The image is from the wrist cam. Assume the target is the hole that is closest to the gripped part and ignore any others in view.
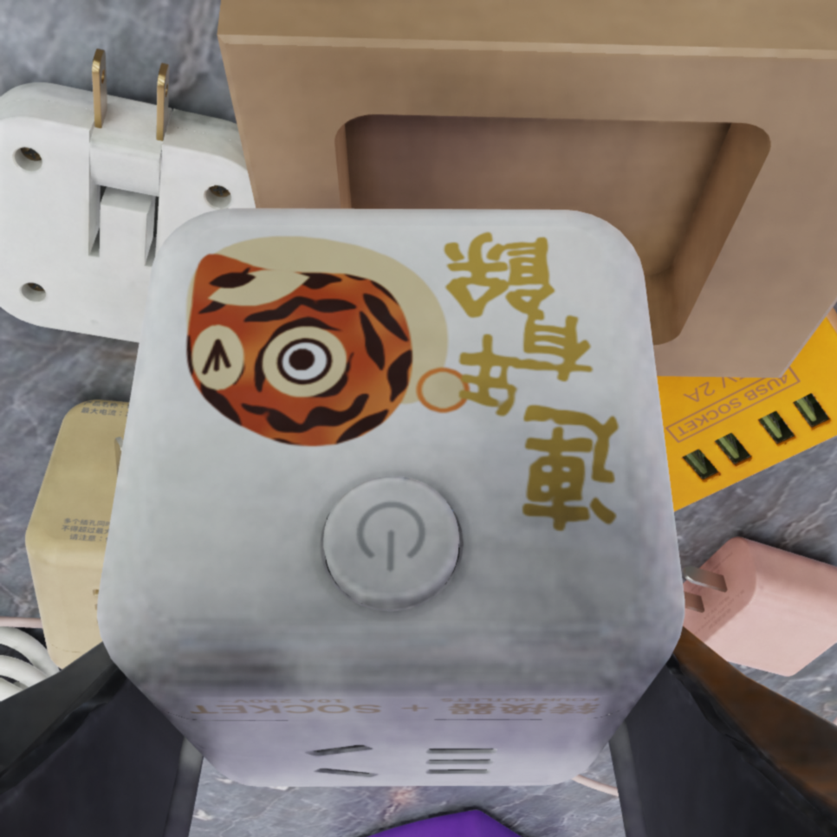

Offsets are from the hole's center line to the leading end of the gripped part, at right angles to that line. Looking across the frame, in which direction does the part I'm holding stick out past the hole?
To the left.

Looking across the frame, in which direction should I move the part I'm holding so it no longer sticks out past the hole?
To the right.

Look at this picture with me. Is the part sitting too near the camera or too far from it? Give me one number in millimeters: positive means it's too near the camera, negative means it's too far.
+15.9 mm

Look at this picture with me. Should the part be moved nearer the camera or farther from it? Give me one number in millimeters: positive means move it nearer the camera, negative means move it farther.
-15.9 mm

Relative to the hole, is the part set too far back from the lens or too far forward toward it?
Too far forward toward the lens, 15.9 mm.

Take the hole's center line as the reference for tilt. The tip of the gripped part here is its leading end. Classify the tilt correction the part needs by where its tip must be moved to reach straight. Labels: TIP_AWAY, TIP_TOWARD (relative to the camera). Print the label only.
TIP_TOWARD
